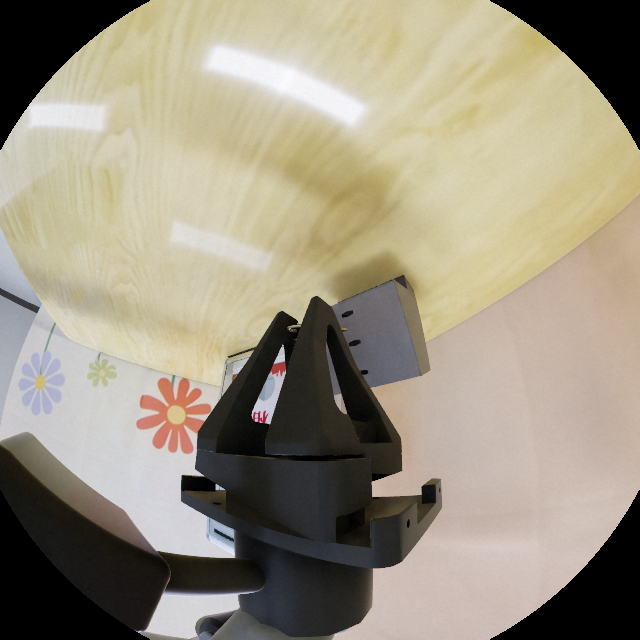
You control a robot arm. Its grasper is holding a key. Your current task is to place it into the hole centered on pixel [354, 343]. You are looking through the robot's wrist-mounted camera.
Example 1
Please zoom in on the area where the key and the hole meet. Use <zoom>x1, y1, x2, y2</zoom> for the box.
<zoom>300, 260, 400, 360</zoom>
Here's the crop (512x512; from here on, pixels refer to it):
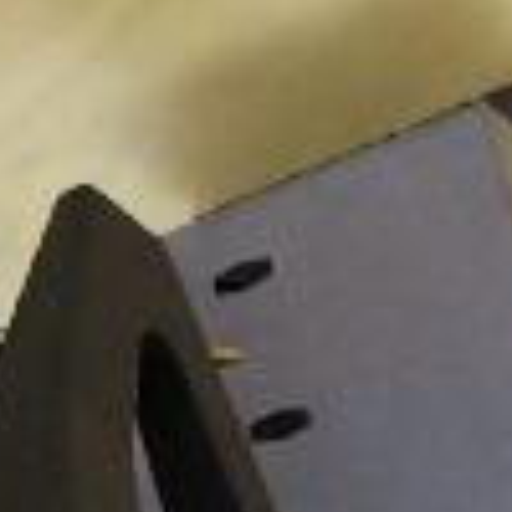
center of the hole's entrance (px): (279,425)
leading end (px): (234,358)
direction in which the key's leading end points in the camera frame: [0.57, 0.03, 0.82]
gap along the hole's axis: 19.7 mm
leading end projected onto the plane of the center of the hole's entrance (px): (303,365)
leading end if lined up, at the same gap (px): (208,425)
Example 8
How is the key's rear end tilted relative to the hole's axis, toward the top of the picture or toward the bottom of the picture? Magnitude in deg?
Can't tell exactly from this view: probably between 18° up and 20° down. A closer look or another angle would help.
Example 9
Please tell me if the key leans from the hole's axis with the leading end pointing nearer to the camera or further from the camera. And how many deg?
Hard to tell from this view: somewhere between 36° nearer and 6° further. I'd look again from closer, or from another side.
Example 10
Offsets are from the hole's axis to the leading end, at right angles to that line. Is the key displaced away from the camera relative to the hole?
No
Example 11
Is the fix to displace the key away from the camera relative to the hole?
Yes
